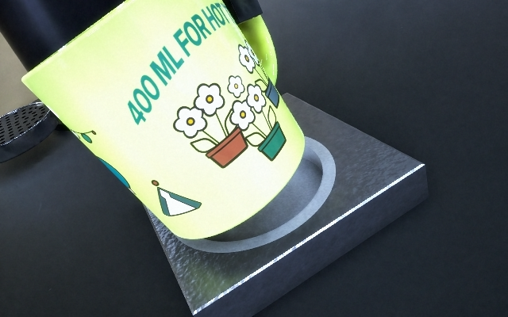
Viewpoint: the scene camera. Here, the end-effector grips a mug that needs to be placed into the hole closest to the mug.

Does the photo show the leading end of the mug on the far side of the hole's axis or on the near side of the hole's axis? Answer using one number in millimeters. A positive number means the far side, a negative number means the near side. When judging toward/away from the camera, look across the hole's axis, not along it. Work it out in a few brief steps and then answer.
Lower end at (234, 176), hole at (248, 184)
Gap along the axis ≈ 16.8 mm
Pushed straight in, it lands at (244, 199)
Its miss has a component of 12.8 px to the near side
Scale that way ≈ 1.09 px/mm
Offset = 12.8 / 1.09 = 11.7 mm
=> -11.7

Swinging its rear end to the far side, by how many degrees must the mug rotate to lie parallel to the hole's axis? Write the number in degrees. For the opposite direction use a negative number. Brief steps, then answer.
If it were straight, the mug would be seen about 56° from end-on
It's seen about 63° from end-on
Its rear end leans 63 - 56 = 7° to the far side, so its lower end points to the near side
=> -7

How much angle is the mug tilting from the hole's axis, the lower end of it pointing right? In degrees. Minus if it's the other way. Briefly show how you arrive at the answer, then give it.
Lower end at (234, 176)
50 mm back along its center line: (174, 100)
If it were straight, that would be at (197, 92)
The difference has a component of 24.3 px left
At about 2.19 px/mm, that's 24.3 / 2.19 = 11.1 mm
Its rear end leans asin(11.1 / 50) = 13° that way, so its lower end points right
=> +13
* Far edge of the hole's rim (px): (232, 149)
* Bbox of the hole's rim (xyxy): [179, 139, 322, 241]
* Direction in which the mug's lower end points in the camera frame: [0.53, 0.72, 0.45]
